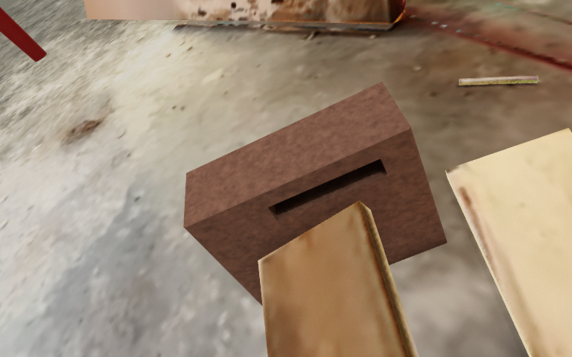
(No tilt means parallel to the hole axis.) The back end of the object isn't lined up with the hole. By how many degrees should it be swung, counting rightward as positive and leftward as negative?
+2°
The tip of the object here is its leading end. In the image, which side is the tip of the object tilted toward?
Right
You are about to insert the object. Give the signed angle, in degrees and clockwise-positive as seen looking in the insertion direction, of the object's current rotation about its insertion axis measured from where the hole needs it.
-16°
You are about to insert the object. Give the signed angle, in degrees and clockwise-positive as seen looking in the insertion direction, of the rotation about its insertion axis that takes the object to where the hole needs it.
+16°
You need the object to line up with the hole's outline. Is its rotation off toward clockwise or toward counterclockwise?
It's off toward counterclockwise.
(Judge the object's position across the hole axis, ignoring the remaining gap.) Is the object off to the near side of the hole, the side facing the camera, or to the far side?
far
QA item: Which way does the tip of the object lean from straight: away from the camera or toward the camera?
The tip leans 2° toward the camera.
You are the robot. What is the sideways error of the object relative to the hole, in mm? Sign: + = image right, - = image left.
-9.7 mm
